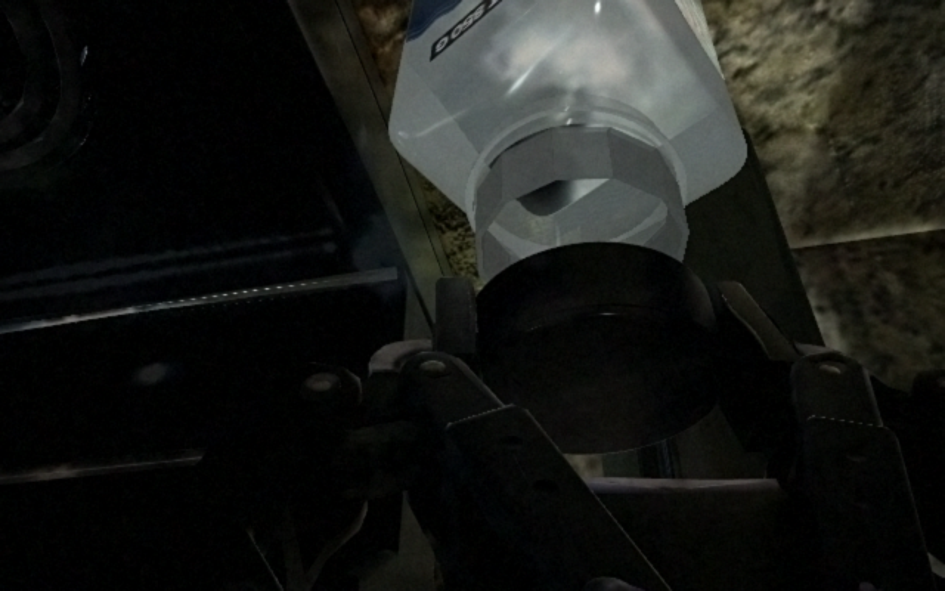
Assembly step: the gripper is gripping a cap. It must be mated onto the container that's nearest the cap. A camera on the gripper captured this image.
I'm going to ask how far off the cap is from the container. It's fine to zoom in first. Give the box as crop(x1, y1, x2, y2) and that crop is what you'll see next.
crop(410, 80, 790, 460)
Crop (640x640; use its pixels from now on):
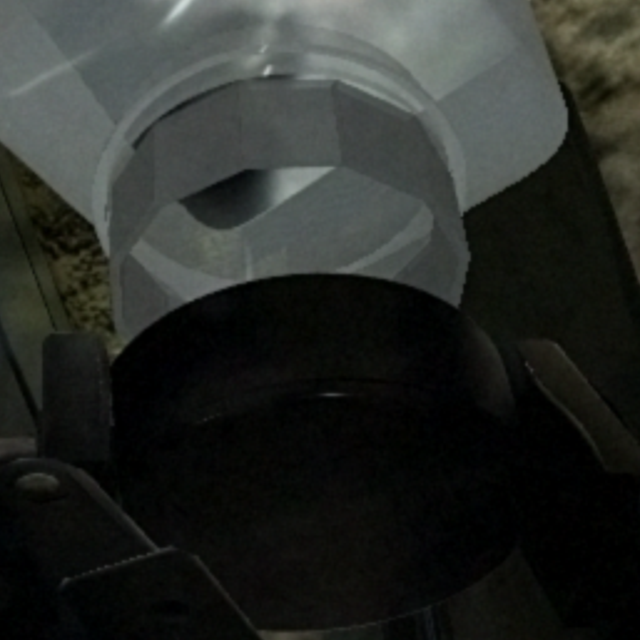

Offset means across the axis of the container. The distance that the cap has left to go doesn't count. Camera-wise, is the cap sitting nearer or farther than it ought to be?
farther

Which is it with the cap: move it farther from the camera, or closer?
Move it closer to the camera, 7.9 mm.

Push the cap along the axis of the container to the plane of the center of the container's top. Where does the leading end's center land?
(290, 331)

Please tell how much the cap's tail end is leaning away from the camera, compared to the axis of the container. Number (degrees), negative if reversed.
+1

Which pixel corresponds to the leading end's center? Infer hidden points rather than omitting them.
(298, 412)

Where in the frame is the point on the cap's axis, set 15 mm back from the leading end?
(310, 506)

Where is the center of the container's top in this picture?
(285, 294)

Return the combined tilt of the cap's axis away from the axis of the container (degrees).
2°
